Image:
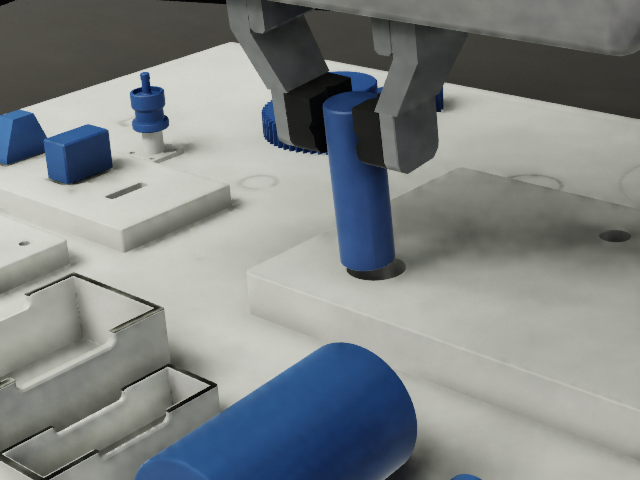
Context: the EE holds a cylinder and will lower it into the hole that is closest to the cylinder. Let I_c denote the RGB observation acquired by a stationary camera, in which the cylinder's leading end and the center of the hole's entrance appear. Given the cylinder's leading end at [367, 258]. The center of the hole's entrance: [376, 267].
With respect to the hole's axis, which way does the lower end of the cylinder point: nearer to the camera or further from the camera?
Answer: Further

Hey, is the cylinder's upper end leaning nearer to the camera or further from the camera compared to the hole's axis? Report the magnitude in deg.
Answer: Nearer, 4°

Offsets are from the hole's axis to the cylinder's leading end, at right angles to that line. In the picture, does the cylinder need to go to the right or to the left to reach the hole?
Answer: It needs to go to the right.

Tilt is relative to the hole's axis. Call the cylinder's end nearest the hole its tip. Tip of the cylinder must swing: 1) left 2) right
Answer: 1

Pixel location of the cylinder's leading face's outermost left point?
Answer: [340, 261]

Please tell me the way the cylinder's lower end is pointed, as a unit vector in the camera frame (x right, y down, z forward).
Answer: [0.11, 0.88, 0.46]

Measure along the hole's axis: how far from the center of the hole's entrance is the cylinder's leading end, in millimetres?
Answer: 3.6 mm

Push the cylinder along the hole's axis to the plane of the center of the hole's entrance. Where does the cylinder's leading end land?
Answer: [368, 269]
